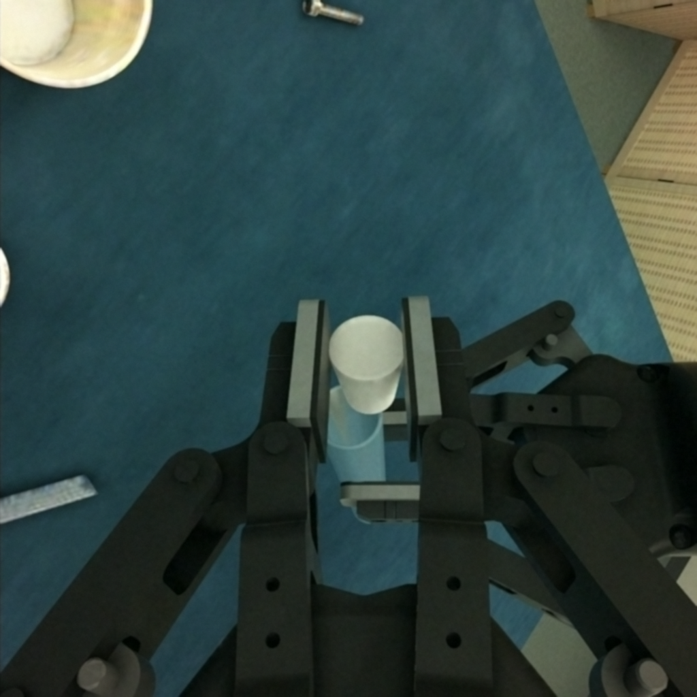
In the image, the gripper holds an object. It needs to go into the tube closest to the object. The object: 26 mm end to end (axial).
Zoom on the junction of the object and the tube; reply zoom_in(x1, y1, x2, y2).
zoom_in(280, 290, 470, 480)
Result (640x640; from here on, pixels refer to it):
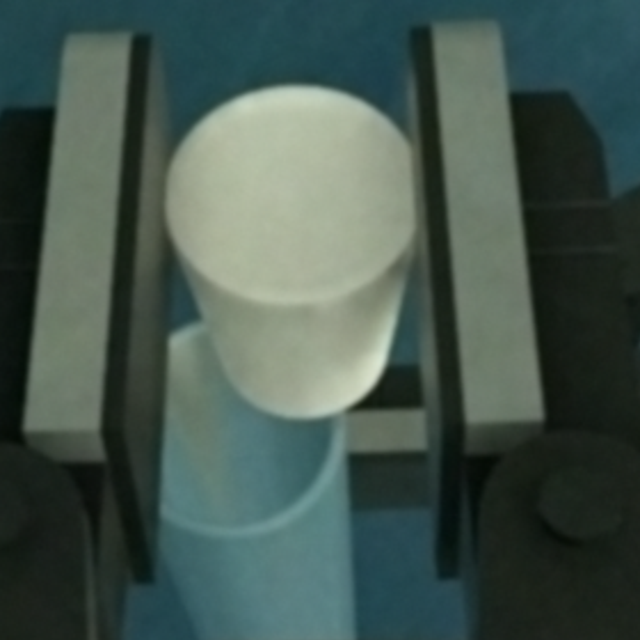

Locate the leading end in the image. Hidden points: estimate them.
(303, 345)

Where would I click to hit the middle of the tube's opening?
(230, 421)

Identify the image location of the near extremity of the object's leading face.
(317, 421)

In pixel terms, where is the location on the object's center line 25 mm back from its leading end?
(293, 197)

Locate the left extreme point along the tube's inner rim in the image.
(129, 438)

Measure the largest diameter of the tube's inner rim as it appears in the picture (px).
203 px

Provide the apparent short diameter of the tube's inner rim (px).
193 px

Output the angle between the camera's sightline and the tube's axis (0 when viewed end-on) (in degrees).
17°

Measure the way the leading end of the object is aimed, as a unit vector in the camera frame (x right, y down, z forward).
[0.06, 0.53, 0.84]

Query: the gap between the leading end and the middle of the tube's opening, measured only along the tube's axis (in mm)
5.2 mm

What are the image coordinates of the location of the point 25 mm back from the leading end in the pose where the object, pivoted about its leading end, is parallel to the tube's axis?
(293, 244)

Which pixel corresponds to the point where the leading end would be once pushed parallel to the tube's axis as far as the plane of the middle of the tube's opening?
(305, 363)

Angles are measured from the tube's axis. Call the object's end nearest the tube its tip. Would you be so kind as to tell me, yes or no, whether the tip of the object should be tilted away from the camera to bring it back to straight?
Yes

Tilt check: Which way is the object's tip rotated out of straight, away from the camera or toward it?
The tip is rotated 9° toward the camera.

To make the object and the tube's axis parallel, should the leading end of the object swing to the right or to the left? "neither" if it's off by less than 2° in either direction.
neither

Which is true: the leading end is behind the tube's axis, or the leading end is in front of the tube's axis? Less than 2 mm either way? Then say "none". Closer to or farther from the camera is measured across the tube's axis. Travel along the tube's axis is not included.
behind

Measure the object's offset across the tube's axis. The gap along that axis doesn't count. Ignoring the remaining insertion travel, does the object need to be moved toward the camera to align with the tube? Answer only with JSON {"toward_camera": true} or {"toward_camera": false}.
{"toward_camera": true}

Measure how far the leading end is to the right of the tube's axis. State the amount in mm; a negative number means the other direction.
+7.7

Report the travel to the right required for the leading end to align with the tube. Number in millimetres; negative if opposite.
-7.7

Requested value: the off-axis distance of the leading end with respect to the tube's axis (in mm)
8.9 mm
